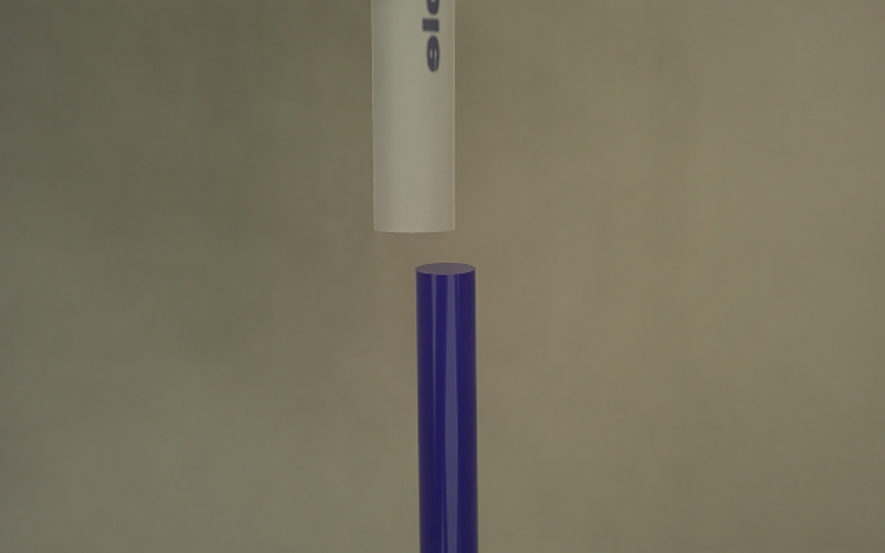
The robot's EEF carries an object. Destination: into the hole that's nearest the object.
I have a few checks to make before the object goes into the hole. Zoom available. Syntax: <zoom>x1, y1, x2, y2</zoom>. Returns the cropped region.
<zoom>180, 83, 650, 553</zoom>
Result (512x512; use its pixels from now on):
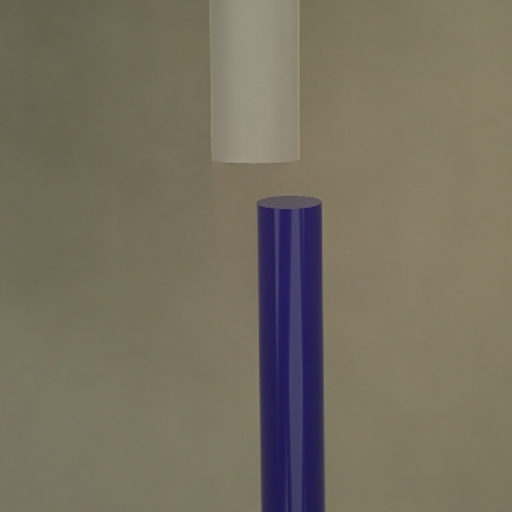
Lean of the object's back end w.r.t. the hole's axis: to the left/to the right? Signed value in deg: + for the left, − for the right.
-1
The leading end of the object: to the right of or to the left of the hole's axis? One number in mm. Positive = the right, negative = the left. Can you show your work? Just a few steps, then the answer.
Leading end at (289,202), hole at (255,159)
Gap along the axis ≈ 3.7 mm
Pushed straight in, it lands at (289,161)
Its miss has a component of 33.6 px to the right
Scale that way ≈ 10.88 px/mm
Offset = 33.6 / 10.88 = 3.1 mm
So: 3.1
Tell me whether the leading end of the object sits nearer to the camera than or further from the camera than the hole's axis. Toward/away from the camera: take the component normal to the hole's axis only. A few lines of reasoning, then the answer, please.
Leading end at (289,202), hole at (255,159)
Gap along the axis ≈ 3.7 mm
Pushed straight in, it lands at (289,161)
Its miss has a component of 2.7 px nearer to the camera
Scale that way ≈ 0.92 px/mm
Offset = 2.7 / 0.92 = 2.9 mm
So: nearer
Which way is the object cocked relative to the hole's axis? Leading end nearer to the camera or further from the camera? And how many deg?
nearer, 4°
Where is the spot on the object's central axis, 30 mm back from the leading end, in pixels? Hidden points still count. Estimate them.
(293,503)
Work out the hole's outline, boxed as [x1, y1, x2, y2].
[219, 156, 292, 162]
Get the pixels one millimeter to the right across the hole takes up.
10.7
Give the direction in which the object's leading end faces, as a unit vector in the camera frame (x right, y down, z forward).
[-0.01, -0.98, -0.21]
